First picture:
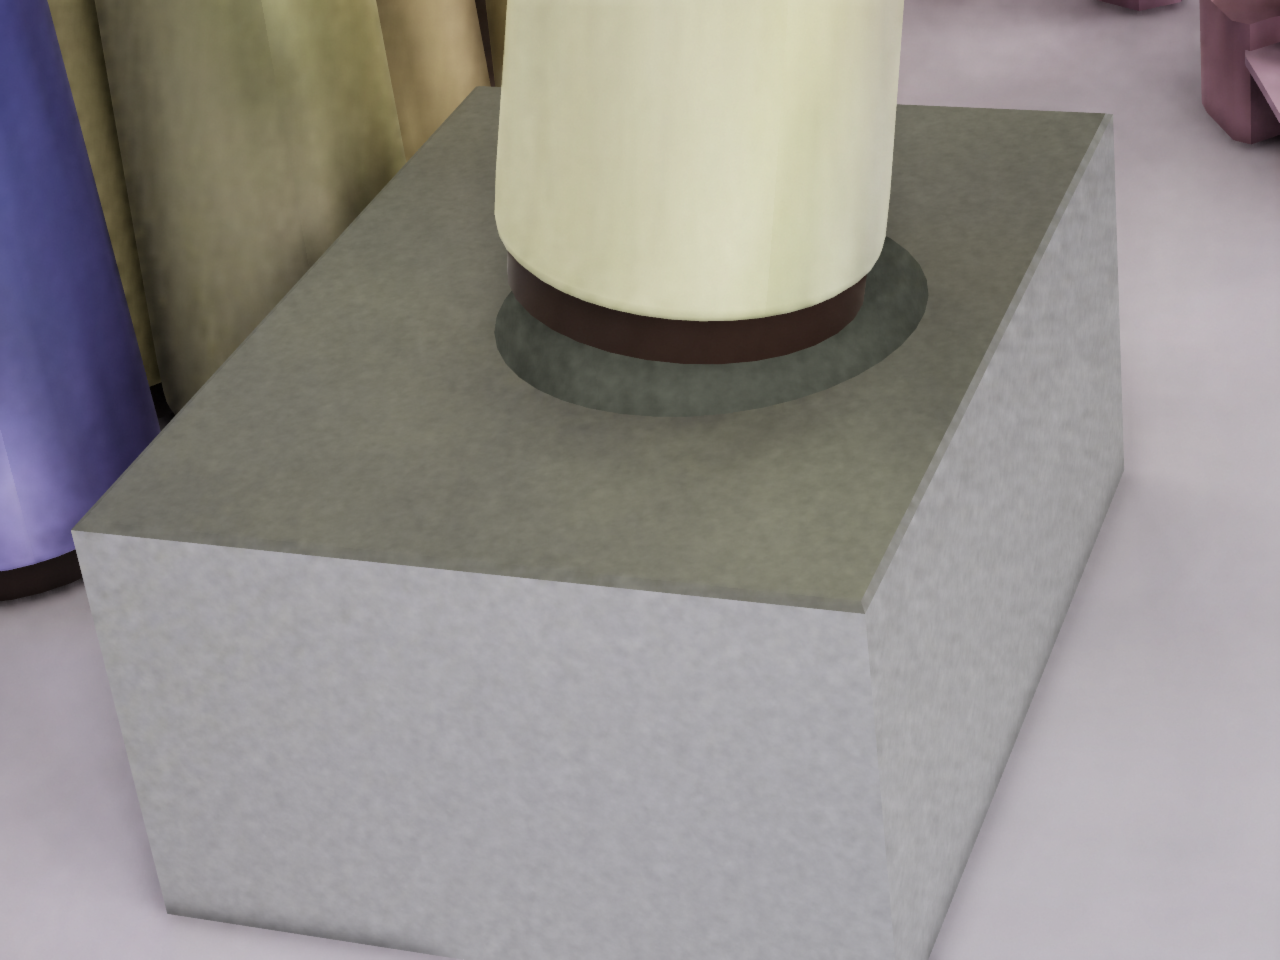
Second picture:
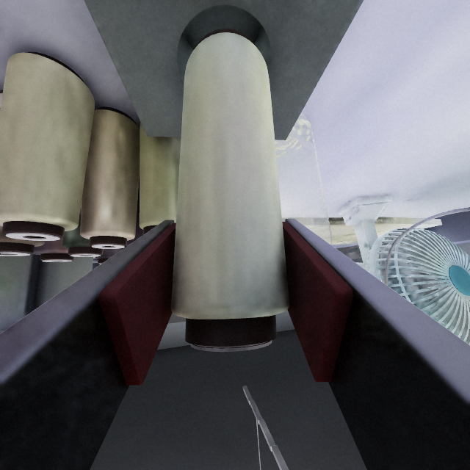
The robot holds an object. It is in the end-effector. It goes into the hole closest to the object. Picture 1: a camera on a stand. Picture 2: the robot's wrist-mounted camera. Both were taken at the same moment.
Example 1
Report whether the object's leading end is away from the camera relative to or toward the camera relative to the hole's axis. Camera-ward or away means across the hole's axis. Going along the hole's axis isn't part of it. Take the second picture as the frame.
Away

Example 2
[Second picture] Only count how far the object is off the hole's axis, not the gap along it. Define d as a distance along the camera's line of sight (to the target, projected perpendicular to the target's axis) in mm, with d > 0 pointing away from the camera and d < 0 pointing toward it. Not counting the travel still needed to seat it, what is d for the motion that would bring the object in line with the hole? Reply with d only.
-2

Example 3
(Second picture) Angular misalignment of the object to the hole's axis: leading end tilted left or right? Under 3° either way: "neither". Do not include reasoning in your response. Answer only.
neither

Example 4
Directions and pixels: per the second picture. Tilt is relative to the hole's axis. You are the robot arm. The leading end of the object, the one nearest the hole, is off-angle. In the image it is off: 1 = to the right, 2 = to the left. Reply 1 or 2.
1

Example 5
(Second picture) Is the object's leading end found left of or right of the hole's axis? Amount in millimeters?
1 mm right

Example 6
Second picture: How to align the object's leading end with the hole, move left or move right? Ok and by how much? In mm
1 mm left

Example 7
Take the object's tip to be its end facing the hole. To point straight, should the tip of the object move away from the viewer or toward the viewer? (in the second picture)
toward
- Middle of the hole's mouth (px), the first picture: x=710, y=306
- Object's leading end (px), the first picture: x=686, y=277
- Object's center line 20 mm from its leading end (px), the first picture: x=697, y=107
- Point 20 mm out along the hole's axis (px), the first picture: x=691, y=139
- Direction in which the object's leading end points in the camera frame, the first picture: [-0.05, 0.85, 0.52]
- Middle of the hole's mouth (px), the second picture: x=225, y=70
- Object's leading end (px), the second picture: x=226, y=80
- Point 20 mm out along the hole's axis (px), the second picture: x=227, y=102
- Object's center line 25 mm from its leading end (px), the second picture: x=227, y=114
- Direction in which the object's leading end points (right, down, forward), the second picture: [-0.03, -0.94, 0.35]
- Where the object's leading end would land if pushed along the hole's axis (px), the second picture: x=226, y=74
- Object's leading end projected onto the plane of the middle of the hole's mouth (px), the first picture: x=689, y=308
